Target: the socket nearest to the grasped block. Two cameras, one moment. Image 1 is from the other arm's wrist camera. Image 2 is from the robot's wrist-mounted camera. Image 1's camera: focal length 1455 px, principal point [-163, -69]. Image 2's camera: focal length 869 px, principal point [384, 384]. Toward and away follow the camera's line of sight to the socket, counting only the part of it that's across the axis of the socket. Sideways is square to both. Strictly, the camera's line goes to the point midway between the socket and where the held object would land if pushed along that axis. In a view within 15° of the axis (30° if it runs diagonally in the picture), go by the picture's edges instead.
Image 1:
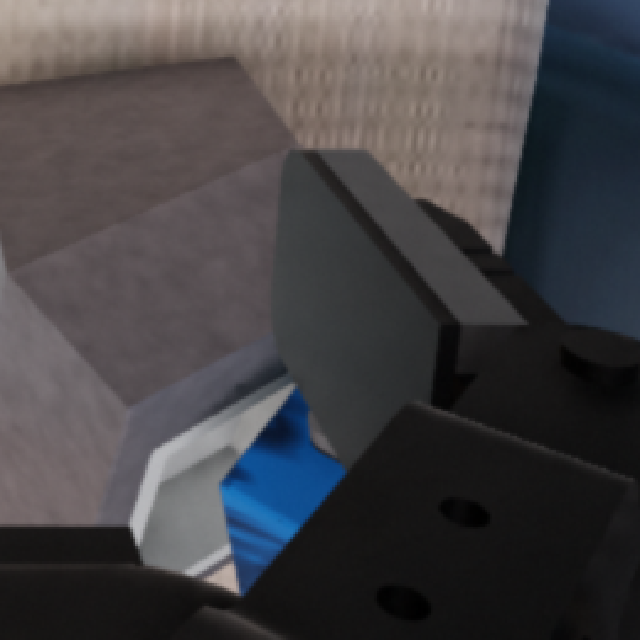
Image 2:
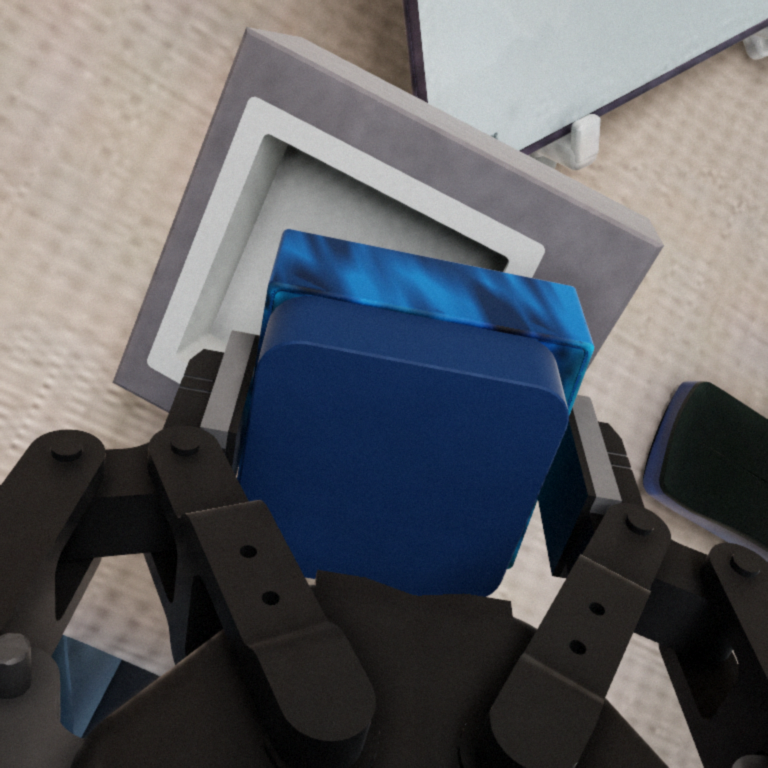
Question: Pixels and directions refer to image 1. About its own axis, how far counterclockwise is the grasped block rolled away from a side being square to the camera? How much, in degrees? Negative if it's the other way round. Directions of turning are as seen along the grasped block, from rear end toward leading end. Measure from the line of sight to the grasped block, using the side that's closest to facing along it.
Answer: -32
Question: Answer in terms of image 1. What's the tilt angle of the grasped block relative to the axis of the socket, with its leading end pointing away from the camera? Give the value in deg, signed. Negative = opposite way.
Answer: 7
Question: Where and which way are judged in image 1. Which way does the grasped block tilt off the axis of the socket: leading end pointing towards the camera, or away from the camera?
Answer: away
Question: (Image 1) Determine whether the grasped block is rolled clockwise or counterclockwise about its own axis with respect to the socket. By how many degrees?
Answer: counterclockwise, 12°
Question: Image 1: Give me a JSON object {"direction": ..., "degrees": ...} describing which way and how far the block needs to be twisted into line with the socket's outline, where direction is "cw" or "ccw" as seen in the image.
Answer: {"direction": "cw", "degrees": 12}
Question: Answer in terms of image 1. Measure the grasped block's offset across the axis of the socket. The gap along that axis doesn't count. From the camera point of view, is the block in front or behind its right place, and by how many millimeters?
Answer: In front, 19.0 mm
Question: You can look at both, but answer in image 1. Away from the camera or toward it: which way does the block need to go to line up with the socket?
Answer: away
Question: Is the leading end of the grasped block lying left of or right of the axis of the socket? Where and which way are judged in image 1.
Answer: right
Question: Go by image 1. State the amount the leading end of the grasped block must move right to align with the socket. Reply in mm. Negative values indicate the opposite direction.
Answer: -13.3
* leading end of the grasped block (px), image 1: [308, 477]
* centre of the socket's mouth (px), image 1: [237, 479]
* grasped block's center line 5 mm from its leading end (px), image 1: [326, 487]
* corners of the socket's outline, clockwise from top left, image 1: [169, 450], [360, 344], [294, 504], [117, 612]
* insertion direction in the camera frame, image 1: [-0.52, -0.51, 0.68]
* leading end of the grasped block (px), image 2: [404, 378]
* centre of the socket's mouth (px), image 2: [336, 316]
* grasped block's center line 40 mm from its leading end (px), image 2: [404, 493]
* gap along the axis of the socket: 17.6 mm
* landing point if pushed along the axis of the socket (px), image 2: [417, 357]
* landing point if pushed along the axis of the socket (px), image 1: [256, 424]
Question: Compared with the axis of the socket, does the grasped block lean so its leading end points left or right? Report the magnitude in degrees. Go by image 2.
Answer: left, 10°
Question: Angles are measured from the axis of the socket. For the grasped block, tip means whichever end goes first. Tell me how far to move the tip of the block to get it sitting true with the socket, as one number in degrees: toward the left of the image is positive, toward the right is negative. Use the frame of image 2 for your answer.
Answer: -10°
